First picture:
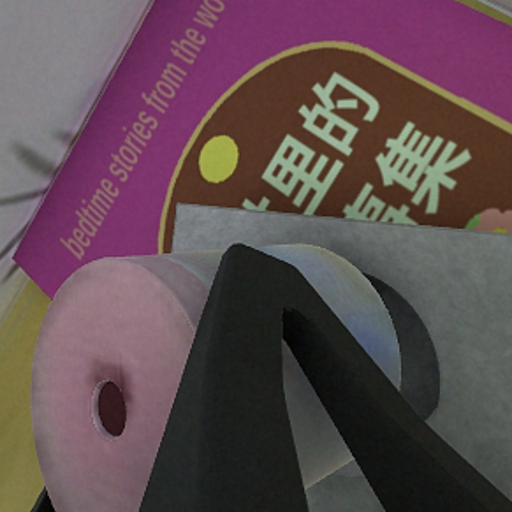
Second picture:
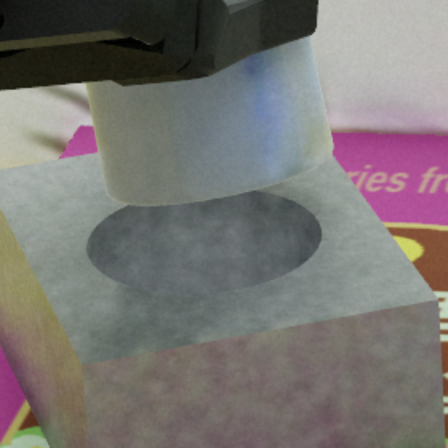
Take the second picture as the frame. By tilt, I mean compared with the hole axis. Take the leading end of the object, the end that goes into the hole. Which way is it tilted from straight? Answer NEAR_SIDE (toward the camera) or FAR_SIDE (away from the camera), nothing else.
NEAR_SIDE
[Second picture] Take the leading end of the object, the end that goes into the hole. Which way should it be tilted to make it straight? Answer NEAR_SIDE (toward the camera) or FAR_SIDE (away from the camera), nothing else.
FAR_SIDE
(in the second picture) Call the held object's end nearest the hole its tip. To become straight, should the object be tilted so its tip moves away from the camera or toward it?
It should be tilted so its tip moves away from the camera.
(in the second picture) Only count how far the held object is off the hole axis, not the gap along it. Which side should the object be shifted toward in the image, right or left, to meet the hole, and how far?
Left, 4.5 mm
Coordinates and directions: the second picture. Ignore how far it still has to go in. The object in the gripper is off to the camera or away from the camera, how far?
Away from the camera, 5.9 mm.
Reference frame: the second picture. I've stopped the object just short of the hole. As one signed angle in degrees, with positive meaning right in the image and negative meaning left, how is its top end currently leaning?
-7.0°
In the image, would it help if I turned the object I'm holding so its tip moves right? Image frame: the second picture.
No
